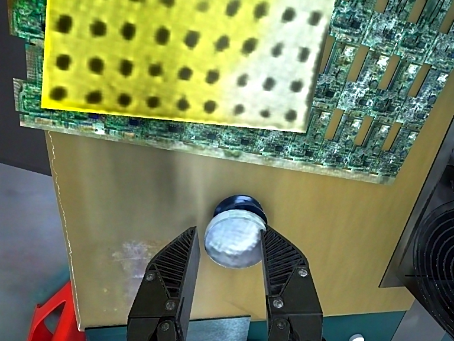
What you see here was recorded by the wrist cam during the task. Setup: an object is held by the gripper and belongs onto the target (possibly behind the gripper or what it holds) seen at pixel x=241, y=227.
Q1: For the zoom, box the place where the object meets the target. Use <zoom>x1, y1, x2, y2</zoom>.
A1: <zoom>180, 170, 290, 280</zoom>
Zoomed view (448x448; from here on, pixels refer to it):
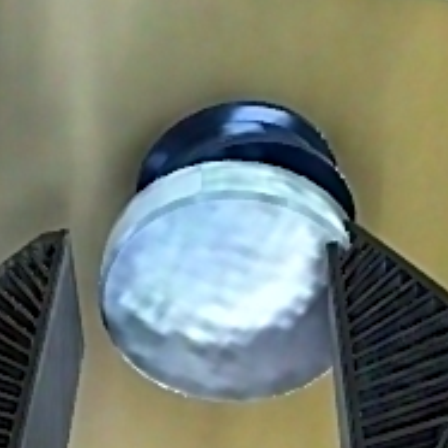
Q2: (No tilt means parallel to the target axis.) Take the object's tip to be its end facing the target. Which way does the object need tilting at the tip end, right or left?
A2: Left
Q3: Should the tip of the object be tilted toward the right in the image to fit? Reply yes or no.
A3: no
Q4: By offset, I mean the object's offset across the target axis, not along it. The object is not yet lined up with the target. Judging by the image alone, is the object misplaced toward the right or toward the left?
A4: Toward the left
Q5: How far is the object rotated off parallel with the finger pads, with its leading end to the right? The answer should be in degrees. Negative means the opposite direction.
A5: -0.8
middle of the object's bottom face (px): (232, 269)
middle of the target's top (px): (250, 234)
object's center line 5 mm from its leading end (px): (232, 288)
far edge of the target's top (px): (273, 315)
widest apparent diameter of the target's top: 218 px
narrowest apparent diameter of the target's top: 173 px
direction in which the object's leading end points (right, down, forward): [0.02, -0.44, 0.90]
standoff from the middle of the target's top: 9.1 mm
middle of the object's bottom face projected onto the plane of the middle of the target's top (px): (224, 237)
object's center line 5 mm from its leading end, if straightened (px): (237, 287)
